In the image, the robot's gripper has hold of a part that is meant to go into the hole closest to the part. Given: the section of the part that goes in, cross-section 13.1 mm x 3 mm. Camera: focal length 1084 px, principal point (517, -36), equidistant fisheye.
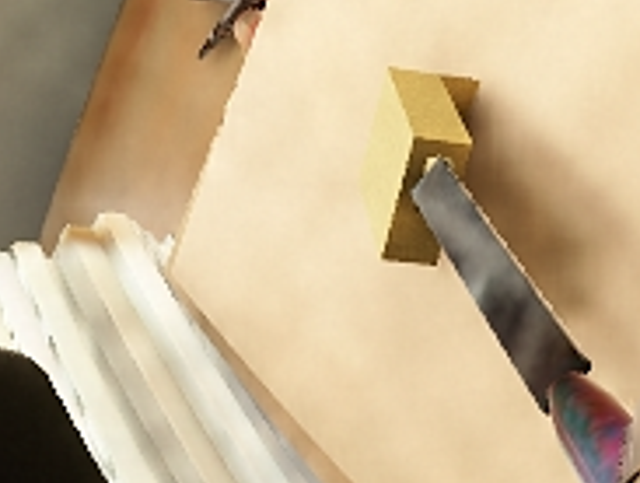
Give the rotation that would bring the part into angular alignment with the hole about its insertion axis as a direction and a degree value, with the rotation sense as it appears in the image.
anticlockwise 25 deg
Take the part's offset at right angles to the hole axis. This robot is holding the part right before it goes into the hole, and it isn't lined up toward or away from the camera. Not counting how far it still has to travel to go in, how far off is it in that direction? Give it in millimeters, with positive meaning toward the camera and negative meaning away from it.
+4.2 mm
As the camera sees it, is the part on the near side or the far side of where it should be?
the near side
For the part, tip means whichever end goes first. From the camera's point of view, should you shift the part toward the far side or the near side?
The far side
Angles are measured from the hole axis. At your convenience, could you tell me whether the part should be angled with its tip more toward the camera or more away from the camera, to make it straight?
Toward
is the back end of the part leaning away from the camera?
no
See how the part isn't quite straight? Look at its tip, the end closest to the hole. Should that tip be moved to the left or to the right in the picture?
Right
